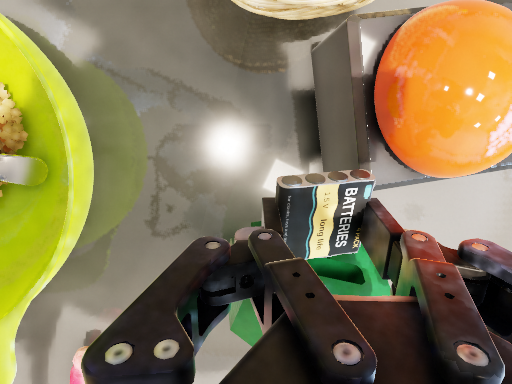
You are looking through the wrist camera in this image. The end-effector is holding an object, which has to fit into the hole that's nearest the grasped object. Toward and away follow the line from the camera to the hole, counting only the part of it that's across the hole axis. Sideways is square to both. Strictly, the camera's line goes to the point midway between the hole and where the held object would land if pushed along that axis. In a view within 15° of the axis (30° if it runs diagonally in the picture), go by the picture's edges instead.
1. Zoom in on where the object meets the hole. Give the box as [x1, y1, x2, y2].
[210, 140, 430, 360]
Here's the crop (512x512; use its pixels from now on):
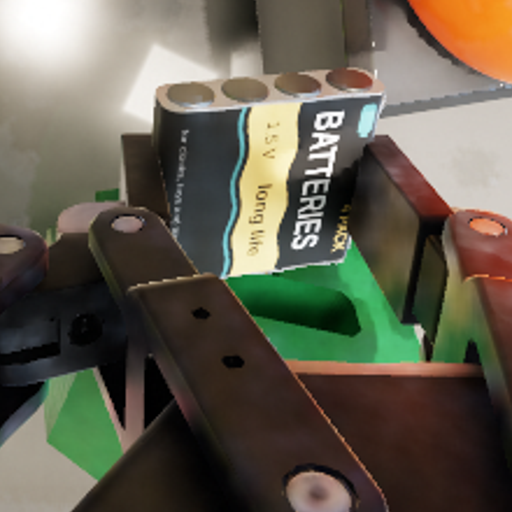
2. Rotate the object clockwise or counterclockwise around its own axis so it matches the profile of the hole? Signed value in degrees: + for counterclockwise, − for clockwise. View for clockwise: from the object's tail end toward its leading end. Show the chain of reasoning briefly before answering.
Across its leading end, its midline runs from (146, 273) to (340, 247)
Matched to the hole, that would run from (142, 257) to (348, 262)
So it's rolled about 13° counterclockwise
=> -13
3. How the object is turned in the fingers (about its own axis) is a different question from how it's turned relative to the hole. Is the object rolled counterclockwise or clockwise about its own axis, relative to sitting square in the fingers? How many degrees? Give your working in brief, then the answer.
Across its leading end, its midline runs from (146, 273) to (340, 247)
Square in the fingers, that would run from (142, 257) to (348, 262)
So it's rolled about 13° counterclockwise
=> 13° counterclockwise
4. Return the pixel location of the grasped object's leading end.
(245, 260)
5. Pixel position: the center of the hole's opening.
(260, 294)
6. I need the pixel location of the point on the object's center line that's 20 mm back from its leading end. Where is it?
(257, 184)
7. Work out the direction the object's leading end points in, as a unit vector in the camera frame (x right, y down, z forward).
[-0.03, 0.86, 0.51]
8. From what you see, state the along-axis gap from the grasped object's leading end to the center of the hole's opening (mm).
7.3
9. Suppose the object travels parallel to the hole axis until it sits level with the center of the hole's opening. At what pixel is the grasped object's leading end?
(233, 282)
